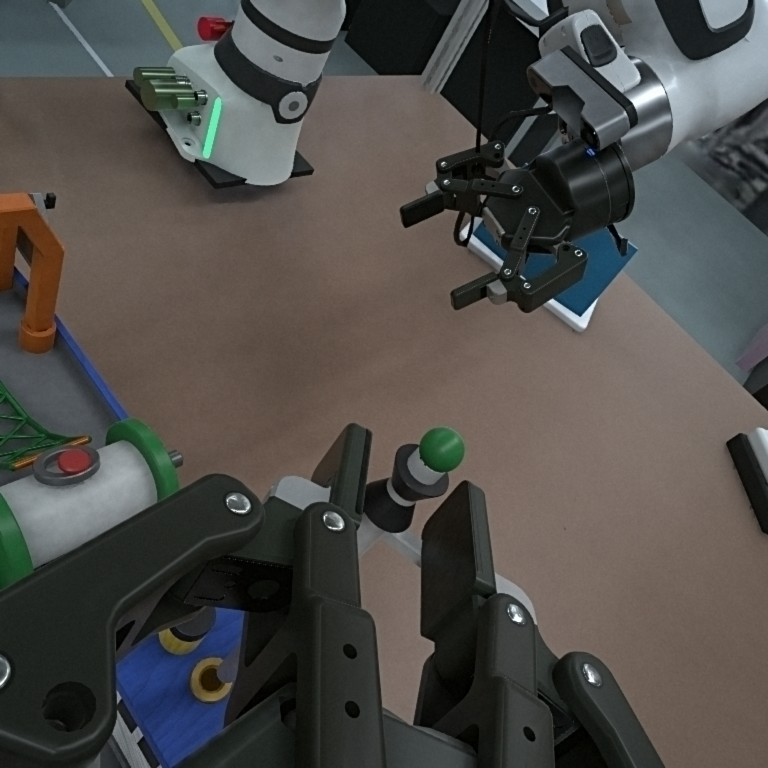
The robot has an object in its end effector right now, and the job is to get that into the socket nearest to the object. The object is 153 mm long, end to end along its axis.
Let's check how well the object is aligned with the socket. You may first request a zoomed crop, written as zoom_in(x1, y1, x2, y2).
zoom_in(170, 620, 270, 720)
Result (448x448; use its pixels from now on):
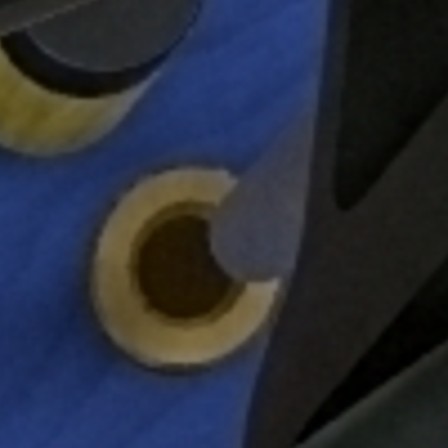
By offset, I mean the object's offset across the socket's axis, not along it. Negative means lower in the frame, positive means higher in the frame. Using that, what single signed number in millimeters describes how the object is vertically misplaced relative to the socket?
-1.4 mm
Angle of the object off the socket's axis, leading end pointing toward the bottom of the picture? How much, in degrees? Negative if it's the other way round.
4
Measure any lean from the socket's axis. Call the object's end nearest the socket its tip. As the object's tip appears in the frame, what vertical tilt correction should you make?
Tip tilted up
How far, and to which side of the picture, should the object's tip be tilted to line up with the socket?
3° to the right
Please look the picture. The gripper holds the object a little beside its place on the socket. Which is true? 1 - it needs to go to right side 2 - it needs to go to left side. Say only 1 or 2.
2
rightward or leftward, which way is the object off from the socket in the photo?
rightward
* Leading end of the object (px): (247, 241)
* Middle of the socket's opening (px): (189, 264)
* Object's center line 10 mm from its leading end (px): (291, 197)
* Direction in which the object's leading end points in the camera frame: [-0.50, 0.63, 0.60]
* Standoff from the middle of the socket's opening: 12.4 mm
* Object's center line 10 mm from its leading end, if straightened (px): (283, 205)
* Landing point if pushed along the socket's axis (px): (207, 283)
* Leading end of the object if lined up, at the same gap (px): (229, 221)
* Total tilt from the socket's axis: 5°
